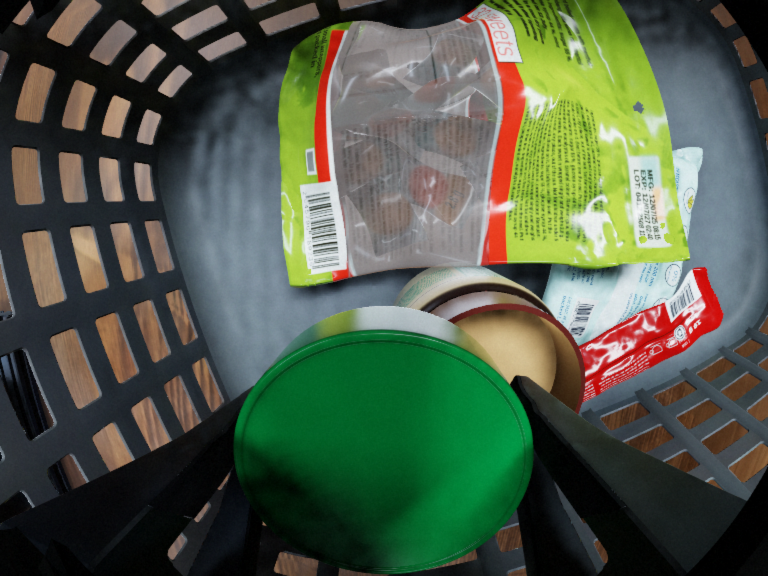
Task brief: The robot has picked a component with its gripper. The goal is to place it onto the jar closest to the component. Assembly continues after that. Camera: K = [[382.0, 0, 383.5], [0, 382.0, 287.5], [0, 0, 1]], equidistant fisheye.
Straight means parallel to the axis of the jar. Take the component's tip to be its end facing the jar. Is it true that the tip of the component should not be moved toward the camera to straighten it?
No

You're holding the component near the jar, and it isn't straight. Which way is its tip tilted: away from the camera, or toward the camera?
away

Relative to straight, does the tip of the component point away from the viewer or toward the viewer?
away

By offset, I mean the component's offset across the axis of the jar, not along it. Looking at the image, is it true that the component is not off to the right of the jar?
Yes
